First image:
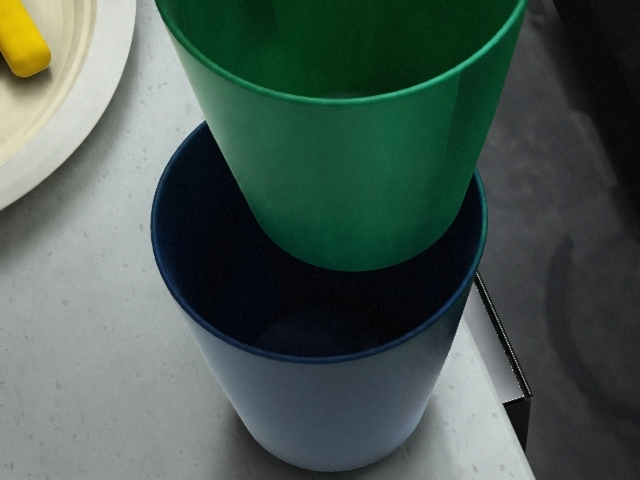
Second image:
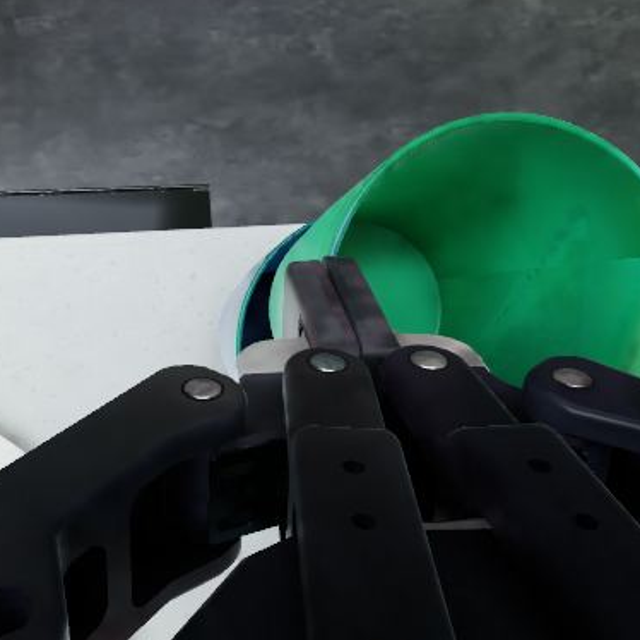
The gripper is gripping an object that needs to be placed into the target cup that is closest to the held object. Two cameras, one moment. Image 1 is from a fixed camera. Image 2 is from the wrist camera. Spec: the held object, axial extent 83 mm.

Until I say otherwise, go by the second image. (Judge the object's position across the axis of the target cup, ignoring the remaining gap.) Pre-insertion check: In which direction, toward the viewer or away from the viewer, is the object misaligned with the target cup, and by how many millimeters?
Toward the viewer, 6.2 mm

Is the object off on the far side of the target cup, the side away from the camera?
No

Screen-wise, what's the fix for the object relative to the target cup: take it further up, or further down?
Take it further down on the screen.
